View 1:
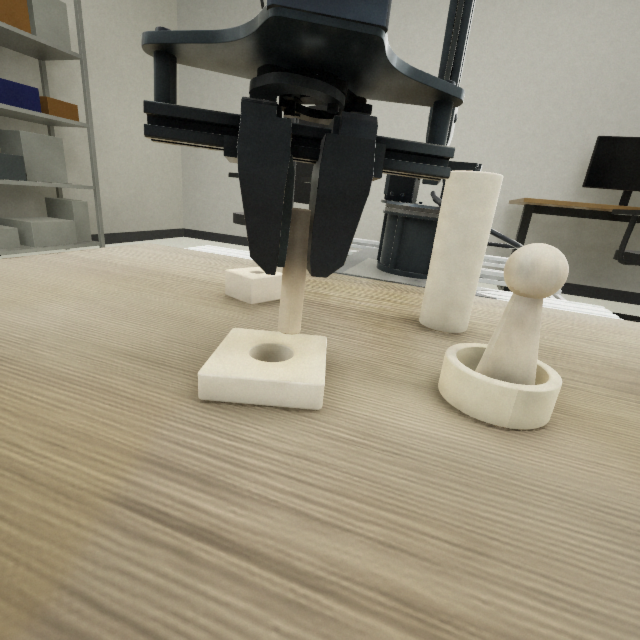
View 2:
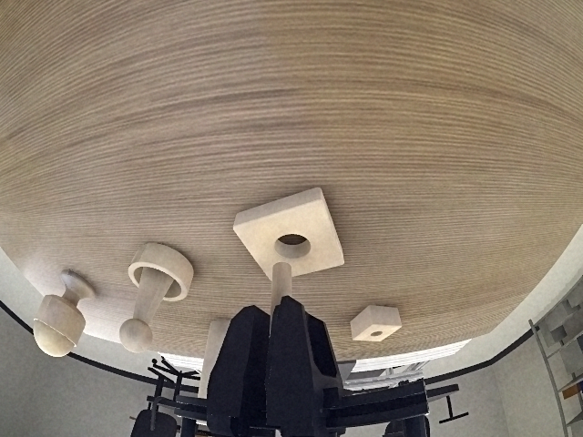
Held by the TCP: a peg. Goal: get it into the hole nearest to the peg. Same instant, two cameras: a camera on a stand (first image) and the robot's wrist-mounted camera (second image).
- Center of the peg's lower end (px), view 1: x=289, y=331
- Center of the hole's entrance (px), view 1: x=271, y=351
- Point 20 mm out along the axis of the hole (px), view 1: x=274, y=303
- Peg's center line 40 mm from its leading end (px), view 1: x=298, y=227
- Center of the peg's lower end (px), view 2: x=282, y=266
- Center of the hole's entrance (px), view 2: x=292, y=247
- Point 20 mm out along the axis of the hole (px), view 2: x=292, y=281
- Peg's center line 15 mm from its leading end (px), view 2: x=281, y=294
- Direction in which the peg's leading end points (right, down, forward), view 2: [0.00, -0.70, 0.72]
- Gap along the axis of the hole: 8.2 mm
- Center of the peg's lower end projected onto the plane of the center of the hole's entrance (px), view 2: x=282, y=253
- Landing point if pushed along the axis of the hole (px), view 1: x=287, y=350
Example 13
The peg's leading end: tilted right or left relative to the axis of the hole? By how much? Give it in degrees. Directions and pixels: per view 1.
Left, 1.2°
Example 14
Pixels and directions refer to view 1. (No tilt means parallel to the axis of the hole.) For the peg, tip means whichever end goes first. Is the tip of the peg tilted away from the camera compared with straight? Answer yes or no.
no
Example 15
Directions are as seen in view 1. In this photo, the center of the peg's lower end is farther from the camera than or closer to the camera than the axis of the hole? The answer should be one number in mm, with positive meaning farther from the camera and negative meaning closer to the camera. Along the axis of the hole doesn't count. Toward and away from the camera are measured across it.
1.8
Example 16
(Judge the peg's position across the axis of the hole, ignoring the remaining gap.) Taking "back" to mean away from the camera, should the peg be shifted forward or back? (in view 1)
forward
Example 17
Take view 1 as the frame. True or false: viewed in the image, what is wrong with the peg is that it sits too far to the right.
True
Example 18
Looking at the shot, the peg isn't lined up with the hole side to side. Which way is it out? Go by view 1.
Right
